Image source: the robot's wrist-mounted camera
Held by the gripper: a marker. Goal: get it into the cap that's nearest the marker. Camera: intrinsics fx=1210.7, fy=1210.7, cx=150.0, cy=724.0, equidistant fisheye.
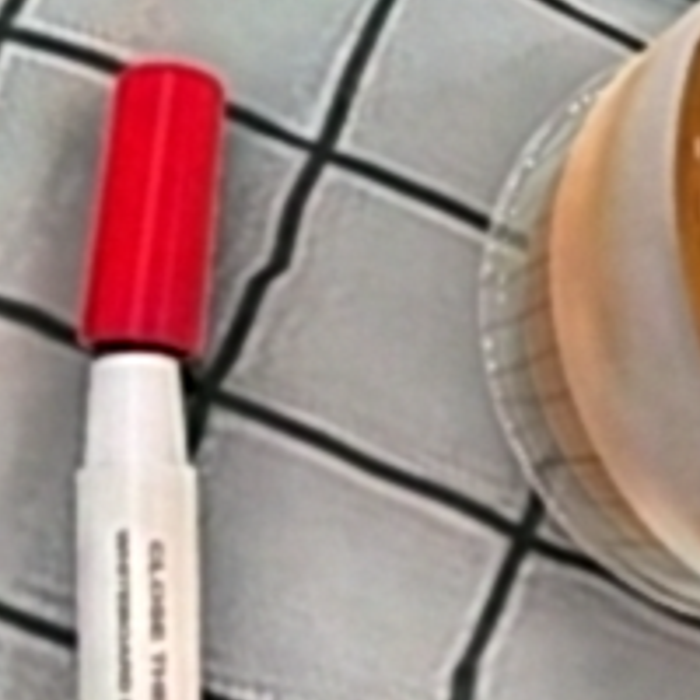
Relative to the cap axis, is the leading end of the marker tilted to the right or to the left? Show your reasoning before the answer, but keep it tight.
Leading end at [134, 363]
30 mm back along its center line: [138, 598]
If it were straight, that would be at [108, 597]
The difference has a component of 29.4 px to the right
At about 7.97 px/mm, that's 29.4 / 7.97 = 3.7 mm
Its rear end leans asin(3.7 / 30) = 7° that way, so its leading end points to the left
Final answer: Left
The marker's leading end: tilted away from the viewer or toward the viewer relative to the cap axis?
Away
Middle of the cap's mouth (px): [139, 349]
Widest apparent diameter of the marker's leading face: 88 px
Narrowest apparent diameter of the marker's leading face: 22 px
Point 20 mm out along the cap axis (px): [122, 503]
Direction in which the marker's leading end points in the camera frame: [-0.02, -1.00, -0.04]
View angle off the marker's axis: 75°
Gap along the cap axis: 2.1 mm
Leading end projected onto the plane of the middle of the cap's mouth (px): [136, 347]
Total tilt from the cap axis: 10°
